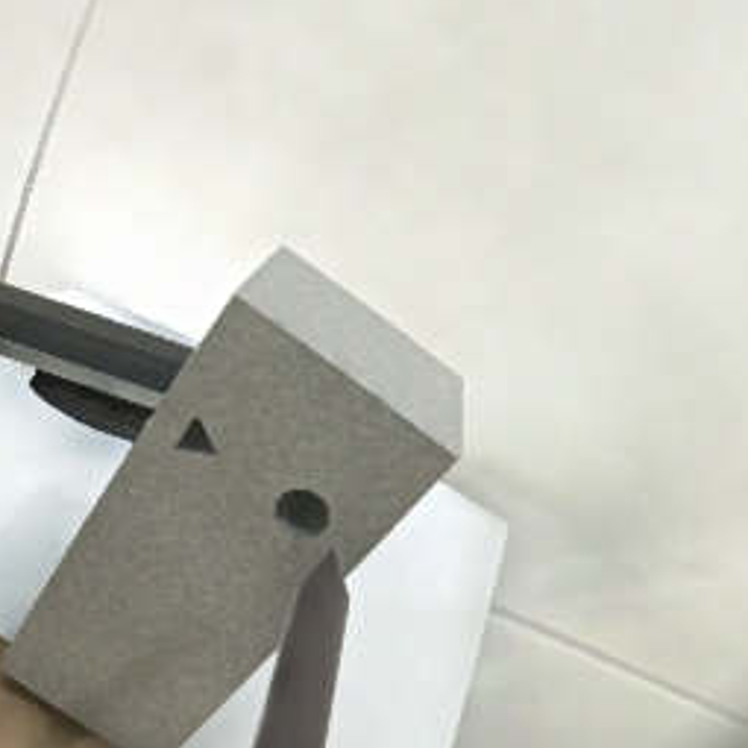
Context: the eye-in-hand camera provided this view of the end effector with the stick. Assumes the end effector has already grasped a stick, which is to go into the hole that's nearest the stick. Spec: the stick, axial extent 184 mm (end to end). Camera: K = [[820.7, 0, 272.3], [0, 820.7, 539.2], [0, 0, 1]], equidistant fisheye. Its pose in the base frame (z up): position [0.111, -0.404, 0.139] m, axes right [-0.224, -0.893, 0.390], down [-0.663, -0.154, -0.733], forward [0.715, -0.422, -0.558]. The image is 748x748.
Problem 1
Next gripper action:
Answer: Tilt the stick's tail end 3° further from the camera, pivoting on its leading end. Shift the stick 6.8 mm to the left and 2.4 mm further from the camera. Then guide it straight in.
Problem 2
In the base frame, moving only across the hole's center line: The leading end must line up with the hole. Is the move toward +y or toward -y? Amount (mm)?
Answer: 5.6 mm +y
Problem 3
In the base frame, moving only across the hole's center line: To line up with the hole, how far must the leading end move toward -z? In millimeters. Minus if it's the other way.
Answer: 3.5
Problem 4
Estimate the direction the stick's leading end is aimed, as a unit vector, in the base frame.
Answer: [0.90, -0.44, -0.06]
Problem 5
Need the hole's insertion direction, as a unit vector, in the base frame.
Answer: [0.89, -0.46, 0.00]
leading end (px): (332, 550)
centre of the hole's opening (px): (301, 513)
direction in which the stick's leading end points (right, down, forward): [0.17, -0.48, 0.86]
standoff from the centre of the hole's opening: 11.5 mm
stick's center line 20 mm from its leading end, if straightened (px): (311, 626)
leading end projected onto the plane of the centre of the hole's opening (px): (342, 515)
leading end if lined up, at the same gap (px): (288, 548)
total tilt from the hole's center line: 4°
